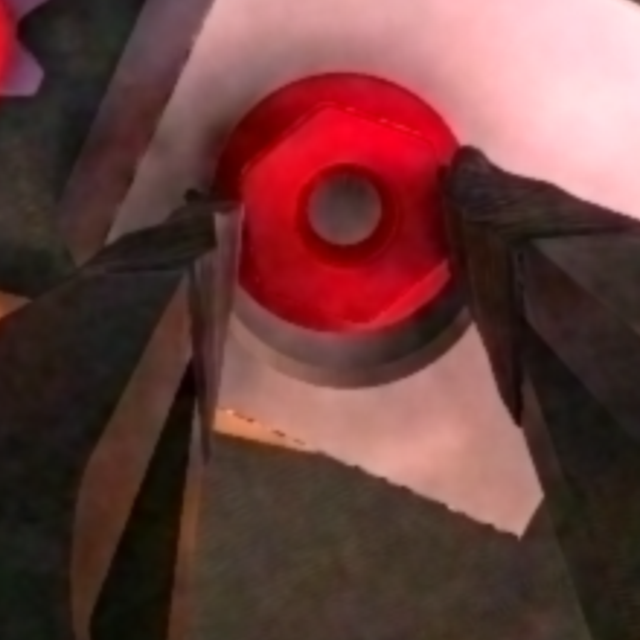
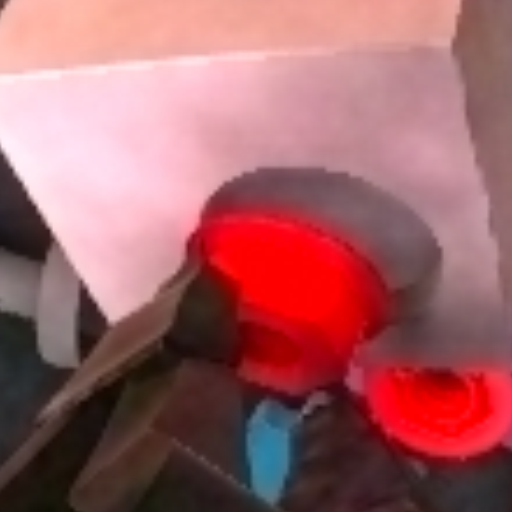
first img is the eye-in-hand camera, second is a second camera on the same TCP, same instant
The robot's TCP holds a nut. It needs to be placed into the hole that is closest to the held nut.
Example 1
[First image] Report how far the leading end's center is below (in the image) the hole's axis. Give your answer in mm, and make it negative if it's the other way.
-7
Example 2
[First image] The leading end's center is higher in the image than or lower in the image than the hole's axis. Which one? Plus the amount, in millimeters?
Higher, 7 mm
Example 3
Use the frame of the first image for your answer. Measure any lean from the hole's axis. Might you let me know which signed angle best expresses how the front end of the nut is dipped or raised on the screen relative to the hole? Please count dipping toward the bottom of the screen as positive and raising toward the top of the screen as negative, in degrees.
+6.0°
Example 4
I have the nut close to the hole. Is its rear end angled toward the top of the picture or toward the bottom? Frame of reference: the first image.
Top
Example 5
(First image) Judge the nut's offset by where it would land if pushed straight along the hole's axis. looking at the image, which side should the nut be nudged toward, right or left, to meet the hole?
right
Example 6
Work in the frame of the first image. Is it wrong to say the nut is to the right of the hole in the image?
Yes
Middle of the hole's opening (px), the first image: (350, 251)
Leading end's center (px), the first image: (342, 203)
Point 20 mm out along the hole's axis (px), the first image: (357, 295)
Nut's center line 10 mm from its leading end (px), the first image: (345, 212)
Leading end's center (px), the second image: (288, 280)
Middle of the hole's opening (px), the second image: (319, 255)
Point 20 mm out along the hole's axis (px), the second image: (291, 360)
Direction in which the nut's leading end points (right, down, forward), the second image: [0.32, -0.82, 0.48]
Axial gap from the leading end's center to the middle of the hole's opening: 2 mm
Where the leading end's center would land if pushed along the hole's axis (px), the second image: (290, 271)
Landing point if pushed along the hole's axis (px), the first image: (341, 200)
